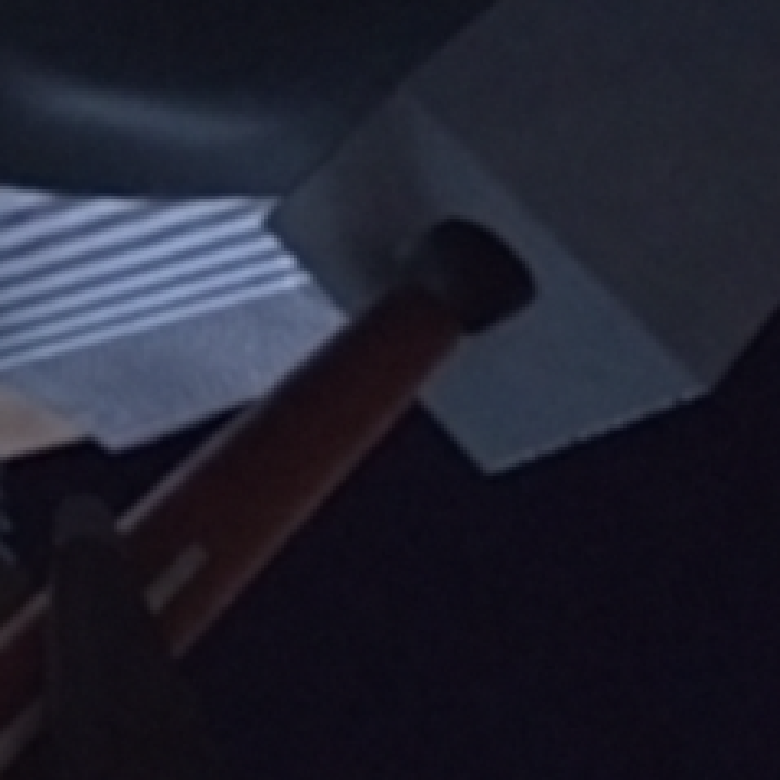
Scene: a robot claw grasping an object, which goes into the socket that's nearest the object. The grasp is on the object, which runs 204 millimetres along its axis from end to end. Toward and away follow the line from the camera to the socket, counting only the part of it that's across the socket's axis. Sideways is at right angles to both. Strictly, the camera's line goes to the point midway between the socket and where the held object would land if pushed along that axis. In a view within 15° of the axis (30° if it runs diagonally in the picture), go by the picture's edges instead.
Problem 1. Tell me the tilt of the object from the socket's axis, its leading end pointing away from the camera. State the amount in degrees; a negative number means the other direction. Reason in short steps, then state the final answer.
If it were straight, the object would be seen about 57° from end-on
It's seen about 35° from end-on
Its rear end leans 57 - 35 = 22° toward the camera, so its leading end points away from the camera
Answer: 22
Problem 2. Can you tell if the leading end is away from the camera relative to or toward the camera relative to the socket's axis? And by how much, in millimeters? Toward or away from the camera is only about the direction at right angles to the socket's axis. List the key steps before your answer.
Leading end at [404, 330], socket at [465, 274]
Gap along the axis ≈ 3.2 mm
Pushed straight in, it lands at [419, 316]
Its miss has a component of 62.2 px away from the camera
Scale that way ≈ 4.57 px/mm
Offset = 62.2 / 4.57 = 13.6 mm
Answer: away, 13.6 mm
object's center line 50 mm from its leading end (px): [206, 526]
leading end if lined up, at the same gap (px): [450, 289]
